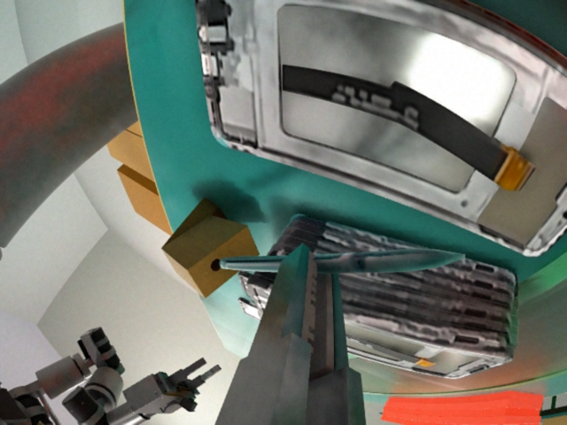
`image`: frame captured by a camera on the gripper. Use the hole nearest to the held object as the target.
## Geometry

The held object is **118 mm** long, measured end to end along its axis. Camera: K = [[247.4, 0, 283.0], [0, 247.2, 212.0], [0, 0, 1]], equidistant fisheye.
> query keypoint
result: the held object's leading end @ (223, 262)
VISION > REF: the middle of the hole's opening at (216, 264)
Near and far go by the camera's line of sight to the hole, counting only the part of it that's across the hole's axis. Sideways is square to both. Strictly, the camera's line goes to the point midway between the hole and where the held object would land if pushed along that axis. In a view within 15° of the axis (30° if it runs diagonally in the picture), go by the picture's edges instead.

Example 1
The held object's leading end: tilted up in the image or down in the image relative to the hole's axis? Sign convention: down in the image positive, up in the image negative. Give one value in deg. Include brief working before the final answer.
Leading end at (223, 262)
50 mm back along its center line: (284, 263)
If it were straight, that would be at (285, 294)
The difference has a component of 26.5 px up in the image
At about 2.38 px/mm, that's 26.5 / 2.38 = 11.1 mm
Its rear end leans asin(11.1 / 50) = 13° that way, so its leading end points down in the image
Answer: 13
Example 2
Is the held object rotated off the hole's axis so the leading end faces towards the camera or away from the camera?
away
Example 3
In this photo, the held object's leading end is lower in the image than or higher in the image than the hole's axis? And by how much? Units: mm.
2.9 mm higher
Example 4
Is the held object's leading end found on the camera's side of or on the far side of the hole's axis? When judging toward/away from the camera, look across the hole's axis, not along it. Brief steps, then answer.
Leading end at (223, 262), hole at (216, 264)
Gap along the axis ≈ 10.2 mm
Pushed straight in, it lands at (214, 257)
Its miss has a component of 5.2 px towards the camera
Scale that way ≈ 1.37 px/mm
Offset = 5.2 / 1.37 = 3.8 mm
Answer: camera's side
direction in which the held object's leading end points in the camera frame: [-0.69, 0.15, 0.71]
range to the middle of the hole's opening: 15.3 cm
